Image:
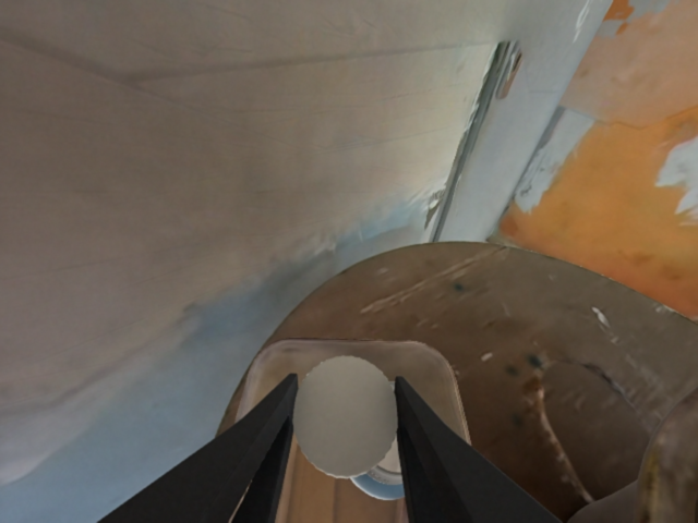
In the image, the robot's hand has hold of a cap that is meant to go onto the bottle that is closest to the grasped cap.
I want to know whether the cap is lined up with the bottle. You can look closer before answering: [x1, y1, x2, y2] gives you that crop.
[170, 193, 500, 523]
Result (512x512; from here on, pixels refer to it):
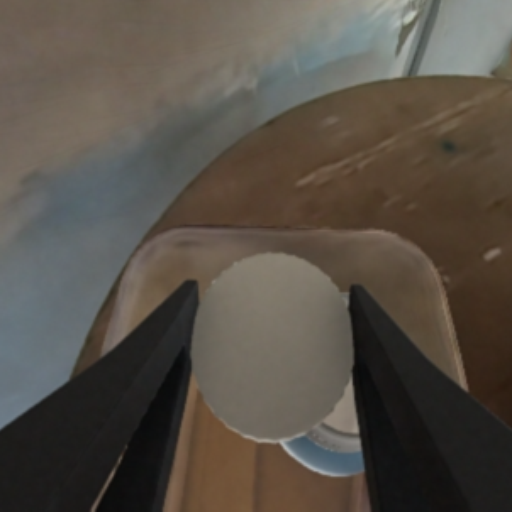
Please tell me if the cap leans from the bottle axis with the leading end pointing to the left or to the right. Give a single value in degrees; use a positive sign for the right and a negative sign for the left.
0
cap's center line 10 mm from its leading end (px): [272, 336]
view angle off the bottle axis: 13°
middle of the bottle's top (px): [348, 358]
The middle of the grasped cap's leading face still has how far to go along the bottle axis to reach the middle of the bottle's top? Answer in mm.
Hard to tell when looking along the axis: about 0 to 11 mm. A look from the side would settle it.
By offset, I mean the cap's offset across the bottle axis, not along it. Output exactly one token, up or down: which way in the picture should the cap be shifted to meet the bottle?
down
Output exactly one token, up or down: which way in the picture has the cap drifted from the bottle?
up
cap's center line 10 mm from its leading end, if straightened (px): [272, 336]
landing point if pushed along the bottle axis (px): [272, 346]
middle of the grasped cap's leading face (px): [272, 344]
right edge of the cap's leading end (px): [347, 344]
